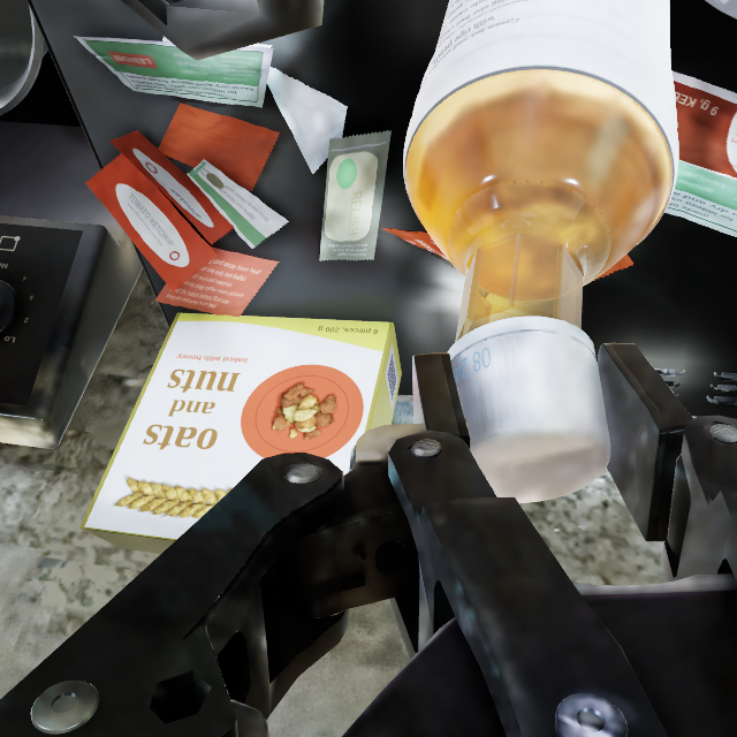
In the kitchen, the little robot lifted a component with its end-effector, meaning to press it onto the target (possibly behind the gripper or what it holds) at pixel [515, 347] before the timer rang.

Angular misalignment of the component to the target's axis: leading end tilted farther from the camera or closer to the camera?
closer
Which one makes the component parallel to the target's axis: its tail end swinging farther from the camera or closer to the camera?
closer
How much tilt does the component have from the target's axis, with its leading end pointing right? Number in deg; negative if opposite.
-9.7
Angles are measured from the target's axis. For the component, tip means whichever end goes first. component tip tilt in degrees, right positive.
-9.7
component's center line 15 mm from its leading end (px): (526, 426)
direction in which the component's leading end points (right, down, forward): [-0.01, -0.81, 0.59]
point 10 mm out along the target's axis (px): (512, 385)
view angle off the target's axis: 48.8 degrees
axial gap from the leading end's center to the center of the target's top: 4.3 mm
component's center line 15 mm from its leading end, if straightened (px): (513, 423)
